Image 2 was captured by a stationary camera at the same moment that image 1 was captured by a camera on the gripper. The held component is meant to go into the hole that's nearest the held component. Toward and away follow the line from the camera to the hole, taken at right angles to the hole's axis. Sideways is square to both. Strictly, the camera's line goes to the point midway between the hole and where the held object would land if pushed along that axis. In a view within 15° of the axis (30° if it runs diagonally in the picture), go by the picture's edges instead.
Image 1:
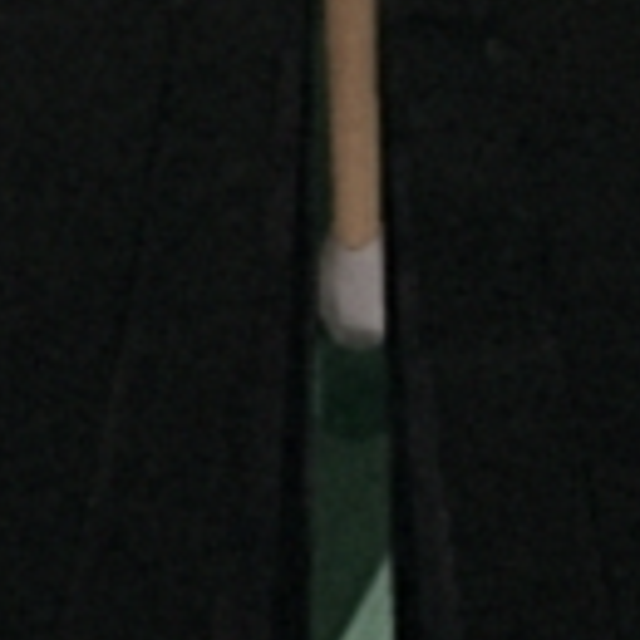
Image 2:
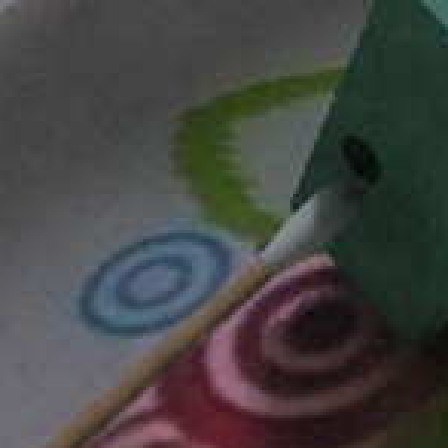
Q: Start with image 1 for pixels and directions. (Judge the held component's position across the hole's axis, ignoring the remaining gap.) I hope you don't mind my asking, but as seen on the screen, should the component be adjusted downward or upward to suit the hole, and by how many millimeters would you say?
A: Downward, 2.4 mm
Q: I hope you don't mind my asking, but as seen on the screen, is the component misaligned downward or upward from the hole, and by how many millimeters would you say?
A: Upward, 2.4 mm
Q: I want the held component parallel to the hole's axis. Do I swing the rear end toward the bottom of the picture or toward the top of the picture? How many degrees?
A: down, 7.2 degrees
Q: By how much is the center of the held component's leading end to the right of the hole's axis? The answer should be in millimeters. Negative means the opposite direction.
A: 0.1
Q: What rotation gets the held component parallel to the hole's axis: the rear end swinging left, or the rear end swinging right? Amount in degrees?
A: right, 1.2 degrees
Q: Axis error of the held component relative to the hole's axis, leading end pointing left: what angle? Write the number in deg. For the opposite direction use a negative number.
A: -1.2
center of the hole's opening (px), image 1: (357, 383)
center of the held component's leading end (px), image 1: (358, 326)
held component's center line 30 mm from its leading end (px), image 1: (351, 48)
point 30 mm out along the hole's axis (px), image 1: (364, 204)
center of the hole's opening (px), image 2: (361, 160)
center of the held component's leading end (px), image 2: (359, 185)
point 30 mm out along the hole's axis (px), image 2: (90, 345)
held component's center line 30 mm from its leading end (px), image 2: (107, 408)
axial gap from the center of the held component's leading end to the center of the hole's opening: 0.7 mm
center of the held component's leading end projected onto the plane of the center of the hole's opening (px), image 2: (365, 181)
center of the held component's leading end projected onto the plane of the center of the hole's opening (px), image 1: (358, 330)
